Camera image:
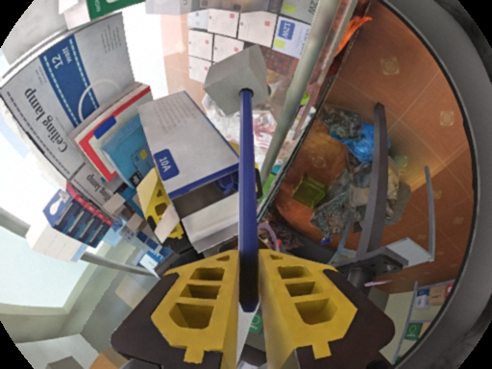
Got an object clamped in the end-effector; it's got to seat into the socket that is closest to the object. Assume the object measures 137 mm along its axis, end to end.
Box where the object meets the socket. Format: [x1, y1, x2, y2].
[210, 60, 310, 160]
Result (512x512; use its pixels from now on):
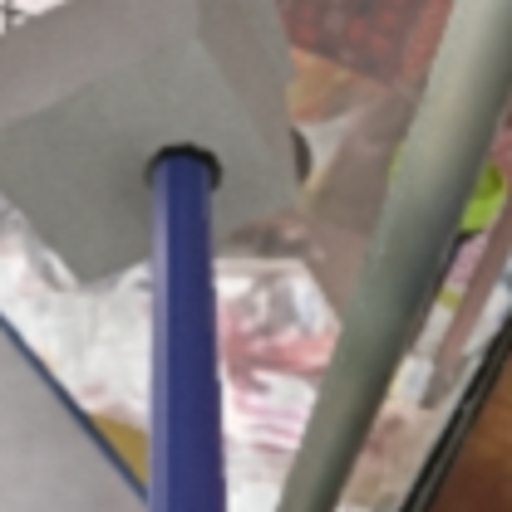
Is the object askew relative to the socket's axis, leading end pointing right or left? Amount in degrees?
1° left
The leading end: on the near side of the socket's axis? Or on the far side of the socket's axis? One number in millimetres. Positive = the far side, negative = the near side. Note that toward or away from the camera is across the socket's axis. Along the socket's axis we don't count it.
-0.3
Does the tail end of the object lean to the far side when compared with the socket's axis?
yes
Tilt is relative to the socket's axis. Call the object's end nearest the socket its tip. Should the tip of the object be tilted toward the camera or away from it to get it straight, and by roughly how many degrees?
Away from the camera, 6°
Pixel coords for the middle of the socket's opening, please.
(183, 174)
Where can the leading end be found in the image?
(181, 175)
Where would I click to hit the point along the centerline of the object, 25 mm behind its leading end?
(183, 305)
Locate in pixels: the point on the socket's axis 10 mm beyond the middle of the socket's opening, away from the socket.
(182, 215)
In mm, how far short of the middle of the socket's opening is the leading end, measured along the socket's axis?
0.8 mm
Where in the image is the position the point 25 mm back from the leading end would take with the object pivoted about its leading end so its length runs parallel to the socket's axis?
(179, 290)
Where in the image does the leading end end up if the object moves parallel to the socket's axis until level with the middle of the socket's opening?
(181, 172)
